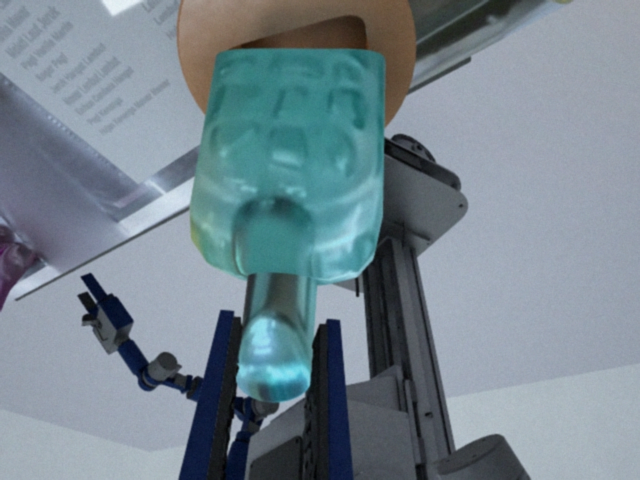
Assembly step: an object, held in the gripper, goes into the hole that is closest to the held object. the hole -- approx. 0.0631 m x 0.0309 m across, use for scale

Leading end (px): [302, 74]
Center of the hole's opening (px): [297, 68]
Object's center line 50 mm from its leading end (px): [290, 198]
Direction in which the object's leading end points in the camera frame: [0.06, -0.96, 0.29]
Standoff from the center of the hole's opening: 24.4 mm
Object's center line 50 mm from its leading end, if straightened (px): [293, 153]
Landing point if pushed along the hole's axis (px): [305, 48]

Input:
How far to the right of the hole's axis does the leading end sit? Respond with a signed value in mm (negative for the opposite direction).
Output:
2.3

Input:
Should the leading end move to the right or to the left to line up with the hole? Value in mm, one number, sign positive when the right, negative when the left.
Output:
-2.3

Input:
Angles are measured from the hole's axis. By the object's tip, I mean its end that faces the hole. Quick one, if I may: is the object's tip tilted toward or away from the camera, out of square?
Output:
Toward

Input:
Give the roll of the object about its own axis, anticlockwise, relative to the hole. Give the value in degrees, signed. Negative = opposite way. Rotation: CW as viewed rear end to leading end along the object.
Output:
-12

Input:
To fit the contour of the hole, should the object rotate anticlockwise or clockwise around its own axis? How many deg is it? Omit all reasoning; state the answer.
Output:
Anticlockwise, 12 deg

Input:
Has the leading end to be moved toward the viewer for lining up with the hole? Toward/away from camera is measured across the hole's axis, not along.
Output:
No
